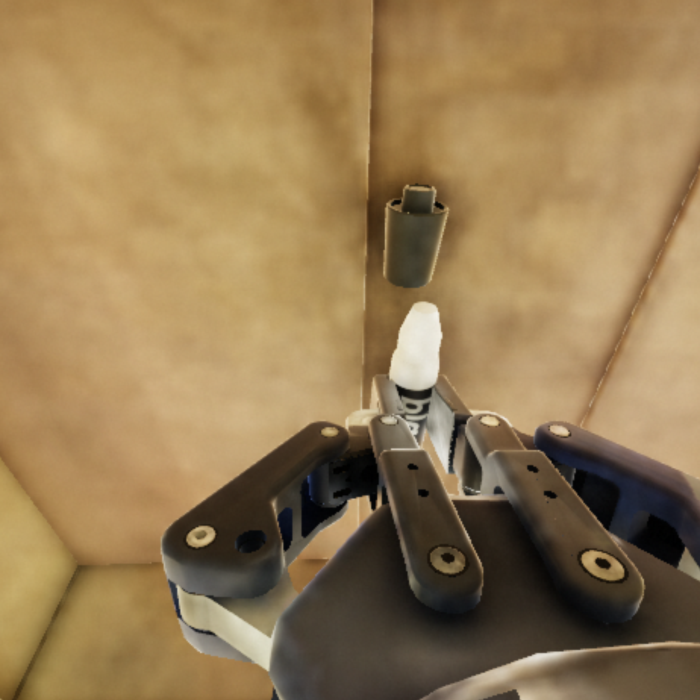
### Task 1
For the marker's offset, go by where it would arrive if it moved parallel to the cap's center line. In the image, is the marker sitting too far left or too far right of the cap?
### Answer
Right
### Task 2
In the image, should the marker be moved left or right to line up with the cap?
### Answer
Left
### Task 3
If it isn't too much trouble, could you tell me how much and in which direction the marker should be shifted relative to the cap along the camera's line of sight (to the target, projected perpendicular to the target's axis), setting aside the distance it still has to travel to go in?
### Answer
2.7 mm away from the camera
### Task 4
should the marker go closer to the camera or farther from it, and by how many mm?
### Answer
farther from the camera, 2.7 mm
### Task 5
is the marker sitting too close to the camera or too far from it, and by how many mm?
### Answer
too close to the camera, 2.7 mm
